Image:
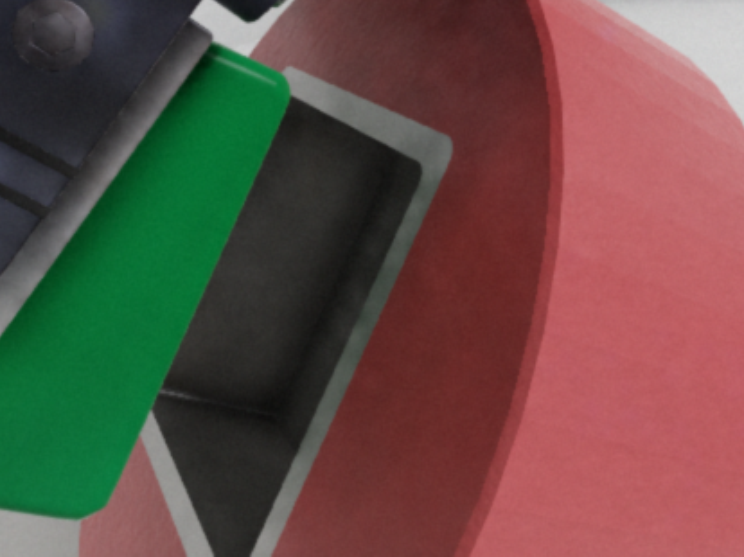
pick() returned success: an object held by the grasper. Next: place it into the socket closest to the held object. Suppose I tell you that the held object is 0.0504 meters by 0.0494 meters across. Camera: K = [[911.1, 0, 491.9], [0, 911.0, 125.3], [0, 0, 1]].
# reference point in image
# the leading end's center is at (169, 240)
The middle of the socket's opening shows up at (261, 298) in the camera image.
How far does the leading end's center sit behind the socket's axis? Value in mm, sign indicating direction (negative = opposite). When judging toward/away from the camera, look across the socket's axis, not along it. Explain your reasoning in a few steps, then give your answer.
Leading end at (169, 240), socket at (261, 298)
Gap along the axis ≈ 13.8 mm
Pushed straight in, it lands at (267, 270)
Its miss has a component of 3.2 px away from the viewer
Scale that way ≈ 3.06 px/mm
Offset = 3.2 / 3.06 = 1.0 mm
Final answer: 1.0
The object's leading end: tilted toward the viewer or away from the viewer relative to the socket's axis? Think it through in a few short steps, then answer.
Leading end at (169, 240)
10 mm back along its center line: (89, 214)
If it were straight, that would be at (90, 215)
The difference has a component of 1.5 px away from the viewer
At about 2.02 px/mm, that's 1.5 / 2.02 = 0.7 mm
Its tail end leans asin(0.7 / 10) = 4° that way, so its leading end points toward the viewer
Final answer: toward
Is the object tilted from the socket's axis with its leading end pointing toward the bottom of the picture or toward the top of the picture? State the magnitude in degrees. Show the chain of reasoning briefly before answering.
Leading end at (169, 240)
10 mm back along its center line: (89, 214)
If it were straight, that would be at (90, 215)
The difference has a component of 1.1 px toward the top of the picture
At about 8.55 px/mm, that's 1.1 / 8.55 = 0.1 mm
Its tail end leans asin(0.1 / 10) = 1° that way, so its leading end points toward the bottom of the picture
Final answer: down, 1 degree
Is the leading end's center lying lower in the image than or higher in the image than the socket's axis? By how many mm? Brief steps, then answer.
Leading end at (169, 240), socket at (261, 298)
Gap along the axis ≈ 13.8 mm
Pushed straight in, it lands at (267, 270)
Its miss has a component of 28.6 px toward the top of the picture
Scale that way ≈ 7.72 px/mm
Offset = 28.6 / 7.72 = 3.7 mm
Final answer: higher, 3.7 mm
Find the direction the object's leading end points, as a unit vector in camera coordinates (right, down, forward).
[0.80, 0.37, 0.48]
